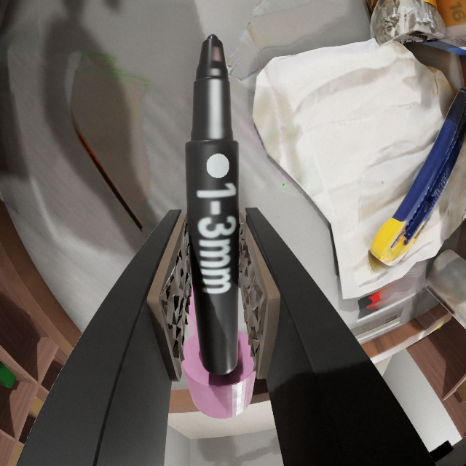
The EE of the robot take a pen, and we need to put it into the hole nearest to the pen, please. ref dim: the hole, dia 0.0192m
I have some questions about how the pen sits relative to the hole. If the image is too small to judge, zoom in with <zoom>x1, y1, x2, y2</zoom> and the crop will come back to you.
<zoom>110, 220, 340, 450</zoom>
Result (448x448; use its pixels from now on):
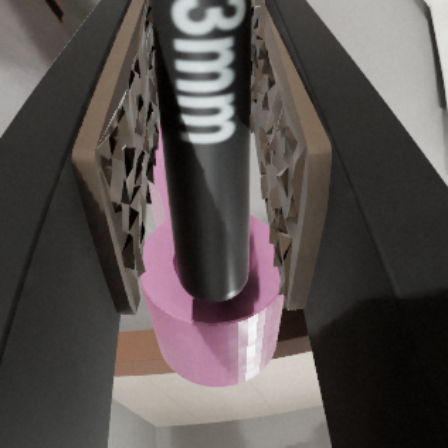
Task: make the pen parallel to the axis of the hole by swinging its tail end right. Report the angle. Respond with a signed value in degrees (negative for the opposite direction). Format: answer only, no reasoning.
0
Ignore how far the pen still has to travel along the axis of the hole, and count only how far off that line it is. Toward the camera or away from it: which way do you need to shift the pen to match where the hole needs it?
Away
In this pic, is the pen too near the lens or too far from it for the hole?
Too near
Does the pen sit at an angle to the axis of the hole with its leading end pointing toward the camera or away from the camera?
toward
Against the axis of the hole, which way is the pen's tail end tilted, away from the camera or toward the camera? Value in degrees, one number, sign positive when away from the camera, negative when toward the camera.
6
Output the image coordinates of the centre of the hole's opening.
(212, 260)
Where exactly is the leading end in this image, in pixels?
(213, 279)
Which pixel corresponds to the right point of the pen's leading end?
(247, 277)
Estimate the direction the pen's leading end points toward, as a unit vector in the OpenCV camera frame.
[0.00, 0.95, 0.31]
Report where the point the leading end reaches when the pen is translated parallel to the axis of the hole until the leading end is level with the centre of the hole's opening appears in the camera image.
(214, 285)
